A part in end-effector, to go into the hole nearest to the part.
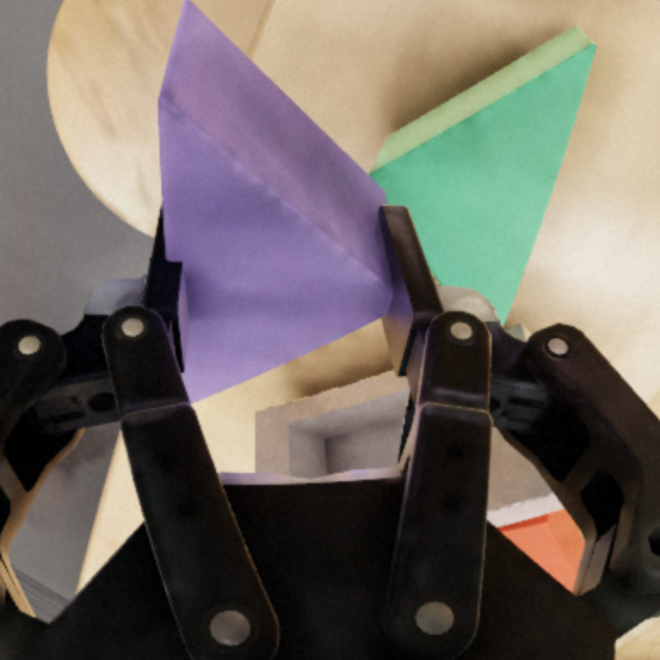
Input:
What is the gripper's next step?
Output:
Tilt the part's back end 5 deg toward the camera, pivoting on its leading end. Roll it 4 deg clockwise, as seen from its back end. Shift the part 0.0249 m down in the image and 0.0005 m away from the camera. Then guide it straight in.

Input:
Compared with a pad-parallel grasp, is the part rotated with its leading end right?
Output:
Yes
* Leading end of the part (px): (281, 305)
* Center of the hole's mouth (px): (377, 449)
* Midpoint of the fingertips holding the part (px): (285, 223)
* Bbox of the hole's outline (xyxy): [288, 367, 488, 518]
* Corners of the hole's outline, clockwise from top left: (288, 423), (468, 367), (488, 475), (291, 518)
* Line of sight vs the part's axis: 51 deg
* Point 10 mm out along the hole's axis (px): (362, 442)
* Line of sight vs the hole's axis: 33 deg
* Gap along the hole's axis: 0.0755 m
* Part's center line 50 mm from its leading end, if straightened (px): (147, 209)
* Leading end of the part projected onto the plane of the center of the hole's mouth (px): (412, 388)
